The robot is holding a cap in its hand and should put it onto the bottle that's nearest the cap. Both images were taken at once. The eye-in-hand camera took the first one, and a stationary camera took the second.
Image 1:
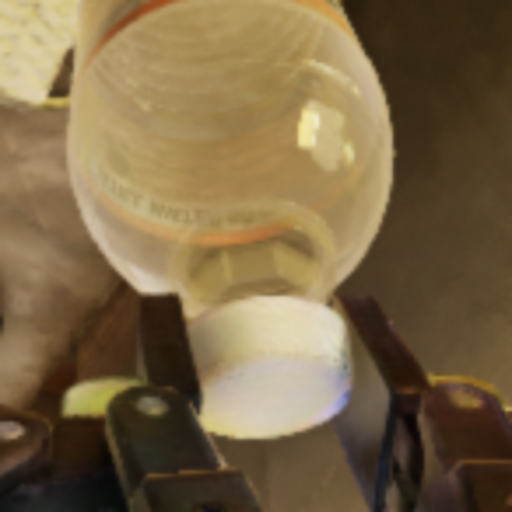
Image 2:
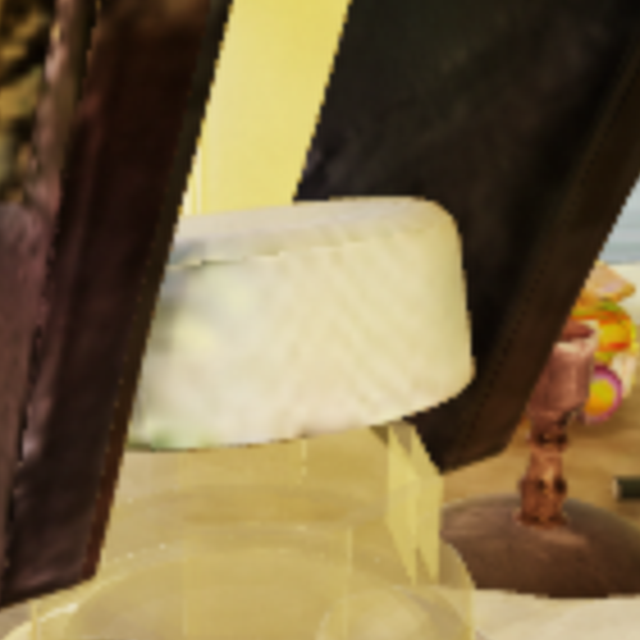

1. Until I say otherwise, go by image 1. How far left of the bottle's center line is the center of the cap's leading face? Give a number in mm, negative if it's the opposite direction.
+0.6

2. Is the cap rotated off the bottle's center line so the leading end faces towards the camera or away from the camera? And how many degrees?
10 degrees towards

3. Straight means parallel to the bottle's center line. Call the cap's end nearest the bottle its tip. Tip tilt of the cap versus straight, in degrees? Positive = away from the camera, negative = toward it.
-10°

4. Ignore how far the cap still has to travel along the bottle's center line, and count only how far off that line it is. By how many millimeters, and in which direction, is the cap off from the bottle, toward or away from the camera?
1.6 mm away from the camera
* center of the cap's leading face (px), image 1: x=261, y=344
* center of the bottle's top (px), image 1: x=261, y=321
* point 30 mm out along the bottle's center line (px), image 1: x=284, y=468
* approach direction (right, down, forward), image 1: [-0.02, -0.70, 0.71]
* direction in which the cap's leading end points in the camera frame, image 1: [-0.02, -0.82, 0.57]
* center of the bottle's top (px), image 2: x=252, y=454
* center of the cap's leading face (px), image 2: x=239, y=393
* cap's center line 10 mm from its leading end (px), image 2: x=222, y=238
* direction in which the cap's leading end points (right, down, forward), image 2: [0.12, 0.98, 0.16]
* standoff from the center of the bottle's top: 3.6 mm
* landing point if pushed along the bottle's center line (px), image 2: x=239, y=445
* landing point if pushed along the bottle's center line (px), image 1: x=258, y=328
